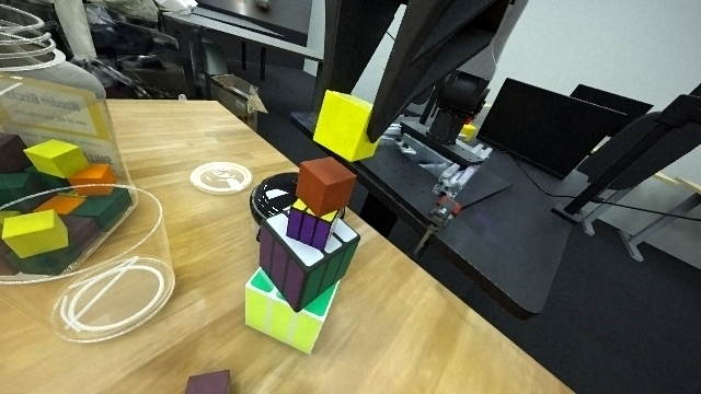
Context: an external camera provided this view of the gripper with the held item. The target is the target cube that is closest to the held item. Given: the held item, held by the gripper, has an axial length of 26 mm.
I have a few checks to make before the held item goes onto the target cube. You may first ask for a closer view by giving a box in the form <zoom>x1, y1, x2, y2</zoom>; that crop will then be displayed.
<zoom>250, 70, 420, 240</zoom>
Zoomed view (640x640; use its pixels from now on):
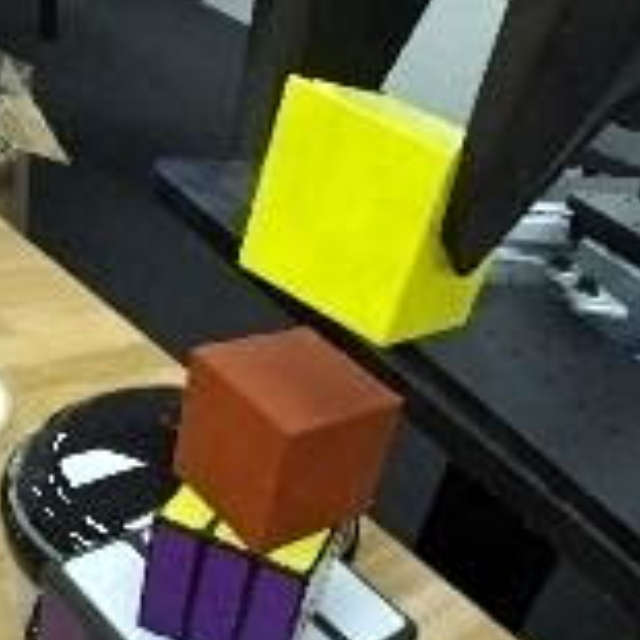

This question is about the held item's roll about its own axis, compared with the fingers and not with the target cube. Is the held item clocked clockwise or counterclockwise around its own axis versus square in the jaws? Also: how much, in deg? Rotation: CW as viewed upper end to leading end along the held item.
Clockwise, 1 deg

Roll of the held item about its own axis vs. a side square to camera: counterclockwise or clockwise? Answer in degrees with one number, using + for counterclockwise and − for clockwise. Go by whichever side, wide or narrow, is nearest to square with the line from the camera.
-28

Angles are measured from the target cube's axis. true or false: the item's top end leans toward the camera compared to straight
false

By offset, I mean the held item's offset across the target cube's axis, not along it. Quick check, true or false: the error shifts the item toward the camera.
True

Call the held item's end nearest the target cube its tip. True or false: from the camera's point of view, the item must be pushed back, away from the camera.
True

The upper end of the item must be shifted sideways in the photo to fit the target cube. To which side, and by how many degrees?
Left, 4°

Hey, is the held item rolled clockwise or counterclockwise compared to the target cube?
Counterclockwise
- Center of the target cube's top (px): [300, 373]
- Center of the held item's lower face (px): [355, 297]
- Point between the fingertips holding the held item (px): [372, 216]
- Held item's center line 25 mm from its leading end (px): [416, 124]
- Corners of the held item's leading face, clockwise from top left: [235, 264], [335, 255], [464, 326], [381, 349]
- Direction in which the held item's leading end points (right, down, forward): [-0.34, 0.81, 0.47]
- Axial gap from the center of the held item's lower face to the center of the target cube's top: 18 mm
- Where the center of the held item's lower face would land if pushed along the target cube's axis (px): [327, 398]
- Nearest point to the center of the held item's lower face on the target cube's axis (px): [325, 273]
